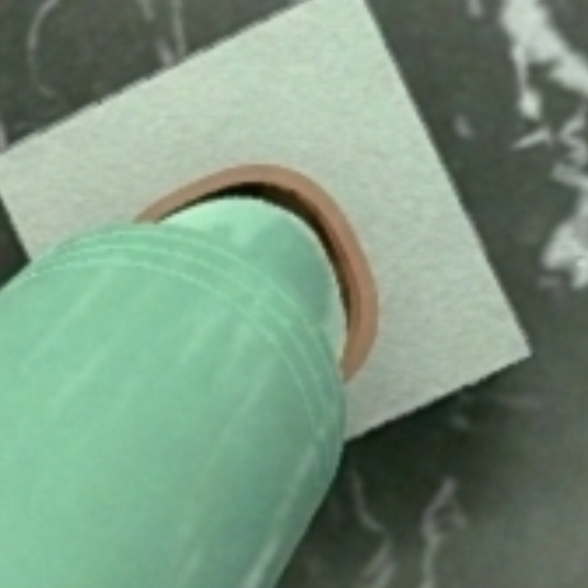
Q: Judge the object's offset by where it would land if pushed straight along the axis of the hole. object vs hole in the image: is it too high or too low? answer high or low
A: high

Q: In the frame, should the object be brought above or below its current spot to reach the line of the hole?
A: Below

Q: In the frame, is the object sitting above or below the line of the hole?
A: Above

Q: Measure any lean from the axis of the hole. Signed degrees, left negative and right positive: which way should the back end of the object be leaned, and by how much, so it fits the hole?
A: +14°

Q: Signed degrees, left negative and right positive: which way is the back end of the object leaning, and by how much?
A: -14°

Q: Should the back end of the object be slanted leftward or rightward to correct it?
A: It should be slanted rightward.

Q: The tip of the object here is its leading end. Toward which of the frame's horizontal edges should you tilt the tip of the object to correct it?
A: Toward the bottom edge

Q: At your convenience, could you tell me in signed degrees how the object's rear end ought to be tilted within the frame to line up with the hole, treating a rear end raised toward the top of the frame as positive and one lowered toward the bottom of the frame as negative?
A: +15°
